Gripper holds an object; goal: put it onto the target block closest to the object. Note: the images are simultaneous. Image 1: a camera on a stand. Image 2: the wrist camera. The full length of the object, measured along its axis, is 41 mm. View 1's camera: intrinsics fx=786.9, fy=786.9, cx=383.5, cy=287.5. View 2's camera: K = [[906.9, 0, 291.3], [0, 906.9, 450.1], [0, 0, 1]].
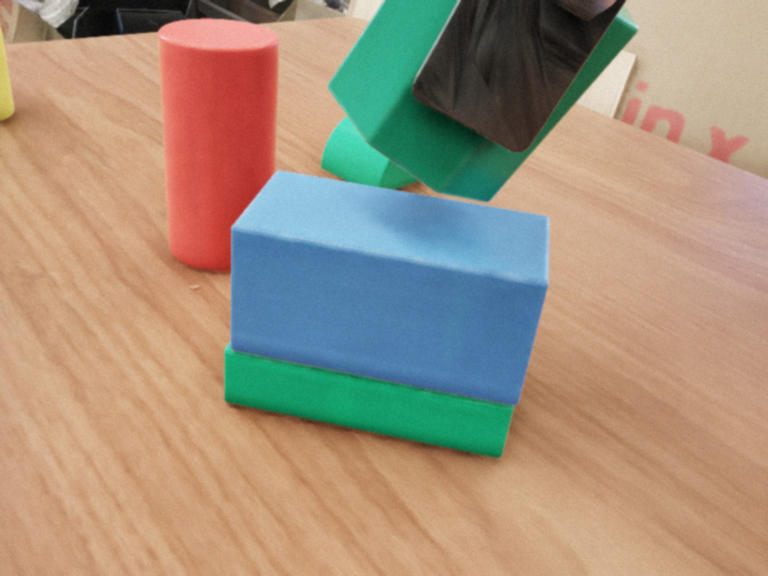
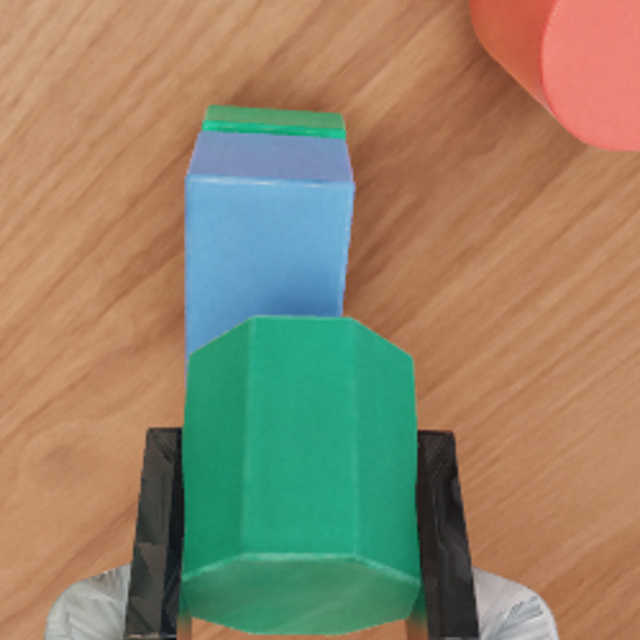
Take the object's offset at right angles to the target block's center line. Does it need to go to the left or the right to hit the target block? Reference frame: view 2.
left
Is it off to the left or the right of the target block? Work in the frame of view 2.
right
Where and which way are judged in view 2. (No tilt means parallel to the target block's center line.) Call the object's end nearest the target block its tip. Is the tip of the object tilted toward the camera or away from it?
toward
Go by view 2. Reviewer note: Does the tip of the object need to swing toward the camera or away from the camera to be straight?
The tip needs to swing 29.0° away from the camera.
